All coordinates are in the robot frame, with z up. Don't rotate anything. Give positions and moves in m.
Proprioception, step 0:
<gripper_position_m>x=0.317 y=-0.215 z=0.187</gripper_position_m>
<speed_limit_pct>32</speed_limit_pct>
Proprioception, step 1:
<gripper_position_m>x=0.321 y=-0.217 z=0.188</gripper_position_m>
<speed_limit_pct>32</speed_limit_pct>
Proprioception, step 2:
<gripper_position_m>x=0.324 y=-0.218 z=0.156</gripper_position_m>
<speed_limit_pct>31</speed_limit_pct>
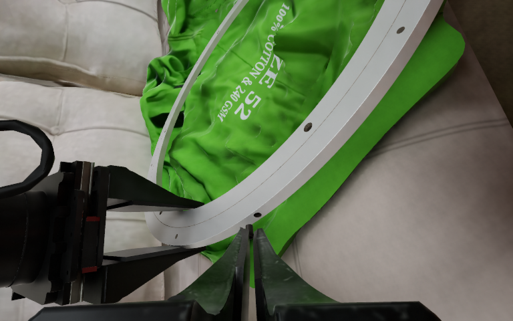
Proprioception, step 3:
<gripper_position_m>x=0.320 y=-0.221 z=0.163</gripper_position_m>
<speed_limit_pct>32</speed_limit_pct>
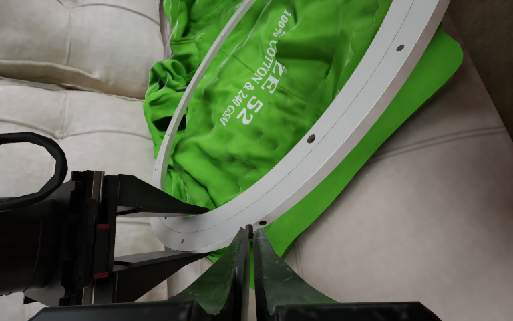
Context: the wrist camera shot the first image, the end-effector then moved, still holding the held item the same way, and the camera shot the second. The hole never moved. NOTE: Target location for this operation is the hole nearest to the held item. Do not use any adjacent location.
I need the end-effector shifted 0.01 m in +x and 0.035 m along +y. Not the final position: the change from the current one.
x=0.010 y=0.035 z=0.000
